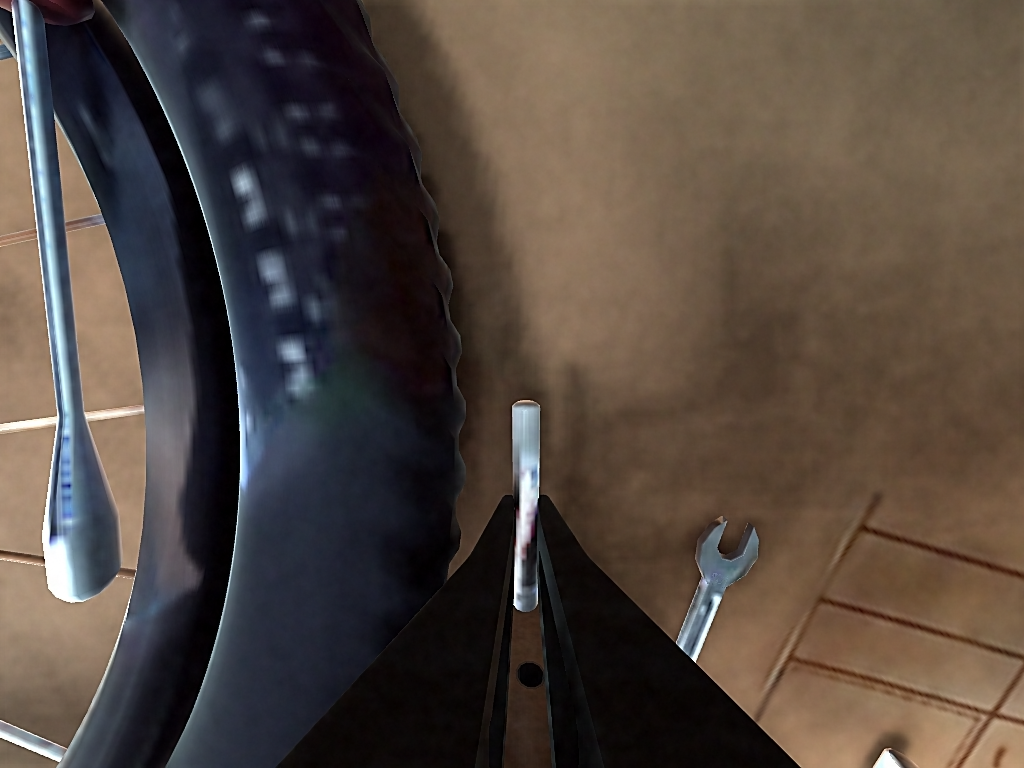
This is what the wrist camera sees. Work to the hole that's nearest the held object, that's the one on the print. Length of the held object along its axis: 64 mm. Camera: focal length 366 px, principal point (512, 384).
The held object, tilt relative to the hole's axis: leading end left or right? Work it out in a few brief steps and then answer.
Leading end at (525, 604)
50 mm back along its center line: (525, 452)
If it were straight, that would be at (538, 447)
The difference has a component of 11.4 px left
At about 3.63 px/mm, that's 11.4 / 3.63 = 3.1 mm
Its tail end leans asin(3.1 / 50) = 4° that way, so its leading end points right
Answer: Right
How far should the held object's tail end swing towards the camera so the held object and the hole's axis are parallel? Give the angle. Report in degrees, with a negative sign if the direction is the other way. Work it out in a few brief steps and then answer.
If it were straight, the held object would be seen about 49° from end-on
It's seen about 45° from end-on
Its tail end leans 49 - 45 = 4° towards the camera, so its leading end points away from the camera
Answer: -4
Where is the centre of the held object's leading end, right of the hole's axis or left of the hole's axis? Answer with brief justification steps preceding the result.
Leading end at (525, 604), hole at (530, 674)
Gap along the axis ≈ 22.7 mm
Pushed straight in, it lands at (520, 668)
Its miss has a component of 10.8 px left
Scale that way ≈ 3.23 px/mm
Offset = 10.8 / 3.23 = 3.3 mm
Answer: Left
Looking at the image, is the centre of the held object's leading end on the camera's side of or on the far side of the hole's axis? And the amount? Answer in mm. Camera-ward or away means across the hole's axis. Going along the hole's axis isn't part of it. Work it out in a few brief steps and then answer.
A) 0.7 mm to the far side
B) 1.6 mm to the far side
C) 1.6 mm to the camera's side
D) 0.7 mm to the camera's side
Leading end at (525, 604), hole at (530, 674)
Gap along the axis ≈ 22.7 mm
Pushed straight in, it lands at (520, 668)
Its miss has a component of 4.7 px away from the camera
Scale that way ≈ 2.99 px/mm
Offset = 4.7 / 2.99 = 1.6 mm
Answer: B
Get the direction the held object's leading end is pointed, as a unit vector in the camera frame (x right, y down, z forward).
[0.01, 0.97, 0.24]
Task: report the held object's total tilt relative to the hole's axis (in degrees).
6
